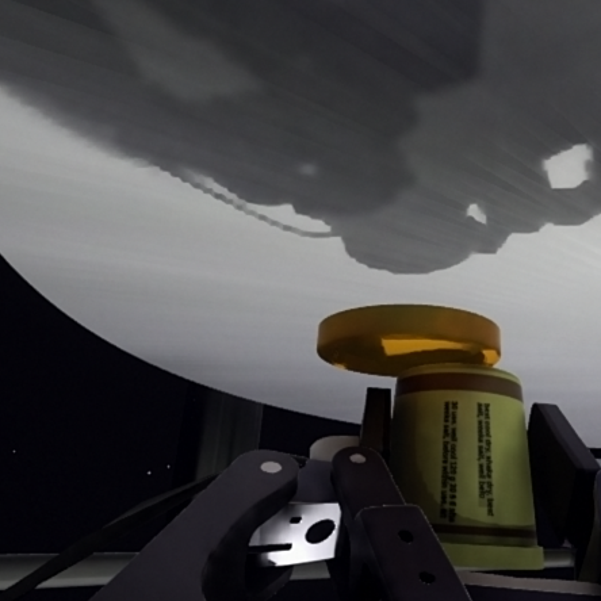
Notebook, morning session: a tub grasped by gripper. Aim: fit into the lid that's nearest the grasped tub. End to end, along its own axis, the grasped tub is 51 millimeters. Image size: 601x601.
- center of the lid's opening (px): [407, 358]
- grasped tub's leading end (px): [458, 378]
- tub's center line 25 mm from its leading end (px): [457, 462]
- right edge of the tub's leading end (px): [521, 380]
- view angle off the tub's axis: 76°
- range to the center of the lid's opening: 15.6 cm
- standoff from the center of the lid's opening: 0.8 mm
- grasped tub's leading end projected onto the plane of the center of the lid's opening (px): [458, 375]
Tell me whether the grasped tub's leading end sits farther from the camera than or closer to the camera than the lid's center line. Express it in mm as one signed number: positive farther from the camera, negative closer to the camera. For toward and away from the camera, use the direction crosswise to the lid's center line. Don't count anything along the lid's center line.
19.4
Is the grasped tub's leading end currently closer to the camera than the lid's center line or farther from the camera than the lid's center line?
farther
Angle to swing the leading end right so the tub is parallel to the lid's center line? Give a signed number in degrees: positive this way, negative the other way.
0
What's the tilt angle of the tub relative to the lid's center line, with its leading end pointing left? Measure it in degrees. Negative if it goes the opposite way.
0
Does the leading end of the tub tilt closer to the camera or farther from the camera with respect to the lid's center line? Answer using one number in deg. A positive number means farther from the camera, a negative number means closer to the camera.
2
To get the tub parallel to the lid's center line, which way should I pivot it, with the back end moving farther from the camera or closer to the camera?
farther
